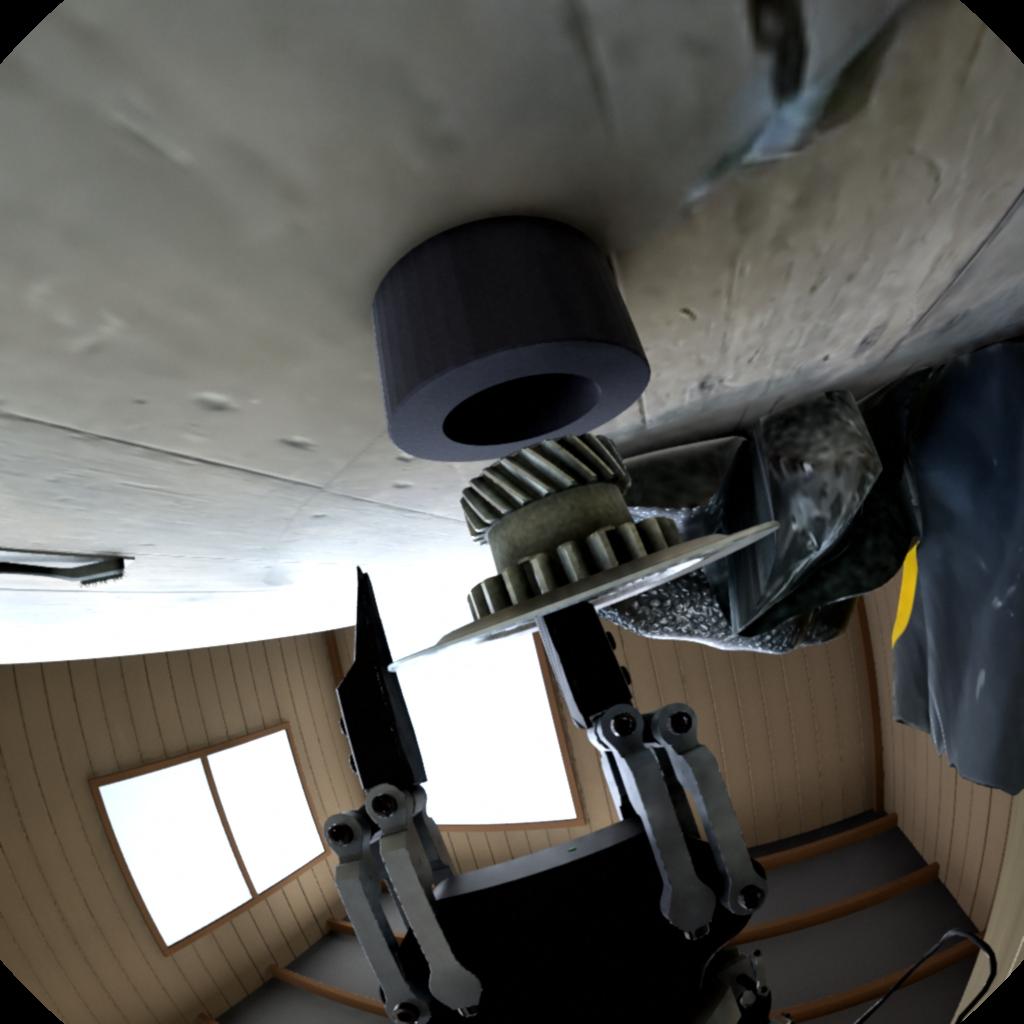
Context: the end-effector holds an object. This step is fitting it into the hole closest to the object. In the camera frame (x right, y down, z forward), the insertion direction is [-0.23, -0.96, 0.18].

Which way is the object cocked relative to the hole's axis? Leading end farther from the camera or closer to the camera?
Farther
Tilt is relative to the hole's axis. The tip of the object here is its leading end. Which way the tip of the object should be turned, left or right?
It should be turned to the right.
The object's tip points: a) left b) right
a
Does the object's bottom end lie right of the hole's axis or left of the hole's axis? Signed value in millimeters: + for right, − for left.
-0.1
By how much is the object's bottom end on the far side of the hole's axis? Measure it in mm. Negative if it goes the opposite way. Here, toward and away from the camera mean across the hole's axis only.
0.2
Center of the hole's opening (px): (522, 414)
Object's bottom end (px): (536, 471)
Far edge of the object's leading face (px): (543, 493)
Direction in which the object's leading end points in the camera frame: [-0.32, -0.91, 0.27]
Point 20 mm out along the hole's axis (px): (538, 476)
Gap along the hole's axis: 18.2 mm
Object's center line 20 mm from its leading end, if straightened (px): (553, 538)
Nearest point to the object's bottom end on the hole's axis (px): (537, 470)
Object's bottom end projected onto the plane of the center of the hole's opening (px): (522, 414)
